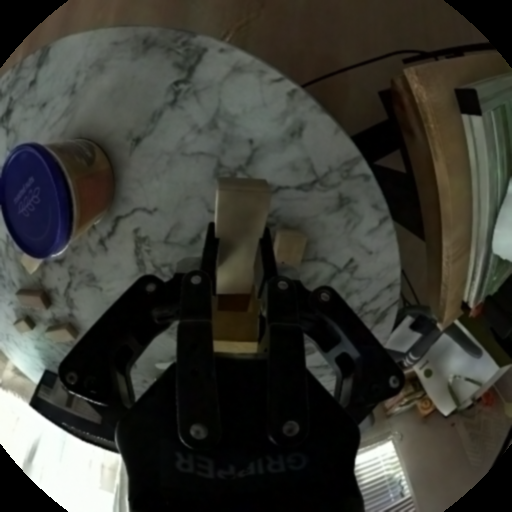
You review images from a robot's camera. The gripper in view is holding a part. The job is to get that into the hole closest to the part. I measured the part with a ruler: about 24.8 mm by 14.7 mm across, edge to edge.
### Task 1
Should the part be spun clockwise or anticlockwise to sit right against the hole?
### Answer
clockwise
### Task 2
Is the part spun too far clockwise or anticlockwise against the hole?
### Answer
anticlockwise
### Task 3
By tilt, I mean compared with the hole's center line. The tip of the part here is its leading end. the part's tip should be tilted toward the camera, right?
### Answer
no
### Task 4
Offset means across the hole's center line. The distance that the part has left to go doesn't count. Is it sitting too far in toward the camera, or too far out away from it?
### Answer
Too far out away from it
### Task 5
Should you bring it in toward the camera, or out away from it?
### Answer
In toward the camera
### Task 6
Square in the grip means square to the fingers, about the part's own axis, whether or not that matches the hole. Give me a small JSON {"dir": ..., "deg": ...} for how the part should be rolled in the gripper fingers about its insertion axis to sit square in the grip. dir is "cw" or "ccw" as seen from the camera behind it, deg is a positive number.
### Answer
{"dir": "cw", "deg": 6}
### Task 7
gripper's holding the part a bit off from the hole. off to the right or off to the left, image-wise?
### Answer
to the left
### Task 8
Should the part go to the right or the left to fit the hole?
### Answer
It should go to the right.
